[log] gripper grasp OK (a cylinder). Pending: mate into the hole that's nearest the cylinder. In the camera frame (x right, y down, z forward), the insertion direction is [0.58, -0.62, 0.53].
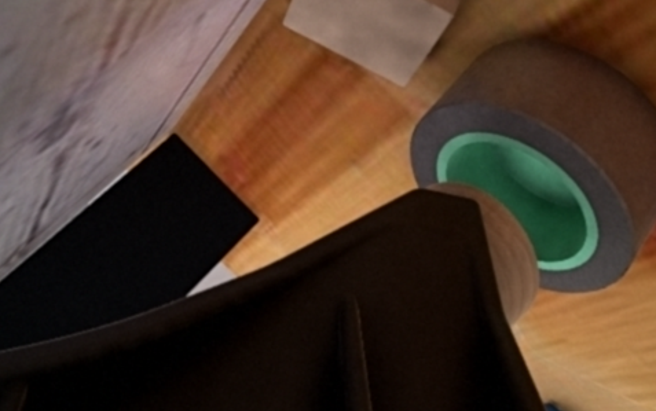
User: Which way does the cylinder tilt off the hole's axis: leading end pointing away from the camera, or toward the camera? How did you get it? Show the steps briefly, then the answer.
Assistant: If it were straight, the cylinder would be seen about 59° from end-on
It's seen about 47° from end-on
Its back end leans 59 - 47 = 12° toward the camera, so its leading end points away from the camera
So: Away

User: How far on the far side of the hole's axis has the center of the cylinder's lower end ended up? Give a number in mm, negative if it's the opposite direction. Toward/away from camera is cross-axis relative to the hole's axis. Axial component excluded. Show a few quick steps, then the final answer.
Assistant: Leading end at (470,253), hole at (513,204)
Gap along the axis ≈ 17.8 mm
Pushed straight in, it lands at (515,193)
Its miss has a component of 9.7 px toward the camera
Scale that way ≈ 2.85 px/mm
Offset = 9.7 / 2.85 = 3.4 mm
So: -3.4

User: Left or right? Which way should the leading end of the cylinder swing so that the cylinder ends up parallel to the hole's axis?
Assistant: Left
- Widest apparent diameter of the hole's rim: 161 px
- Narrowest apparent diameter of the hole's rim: 92 px
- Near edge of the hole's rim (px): (543,164)
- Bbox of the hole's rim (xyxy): [445, 141, 586, 261]
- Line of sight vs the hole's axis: 54°
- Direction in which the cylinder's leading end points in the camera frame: [0.65, -0.38, 0.66]
